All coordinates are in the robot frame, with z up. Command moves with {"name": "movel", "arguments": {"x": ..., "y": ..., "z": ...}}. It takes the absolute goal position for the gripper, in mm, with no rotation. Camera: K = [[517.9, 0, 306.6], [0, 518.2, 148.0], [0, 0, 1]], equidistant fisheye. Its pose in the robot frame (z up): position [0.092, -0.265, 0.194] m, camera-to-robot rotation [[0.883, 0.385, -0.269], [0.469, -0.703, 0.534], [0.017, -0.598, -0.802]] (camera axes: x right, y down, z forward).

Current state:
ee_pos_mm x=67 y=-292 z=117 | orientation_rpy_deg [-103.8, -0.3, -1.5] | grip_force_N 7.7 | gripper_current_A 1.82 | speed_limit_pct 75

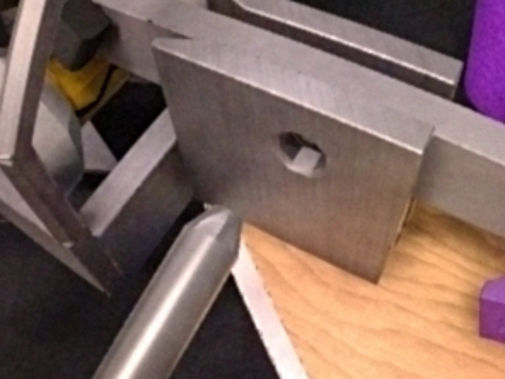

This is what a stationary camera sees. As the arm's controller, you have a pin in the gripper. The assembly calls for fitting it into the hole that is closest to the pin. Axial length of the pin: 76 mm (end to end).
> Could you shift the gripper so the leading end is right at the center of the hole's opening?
{"name": "movel", "arguments": {"x": 68, "y": -273, "z": 108}}

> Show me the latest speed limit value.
75%

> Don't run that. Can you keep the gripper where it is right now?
{"name": "movel", "arguments": {"x": 67, "y": -292, "z": 117}}
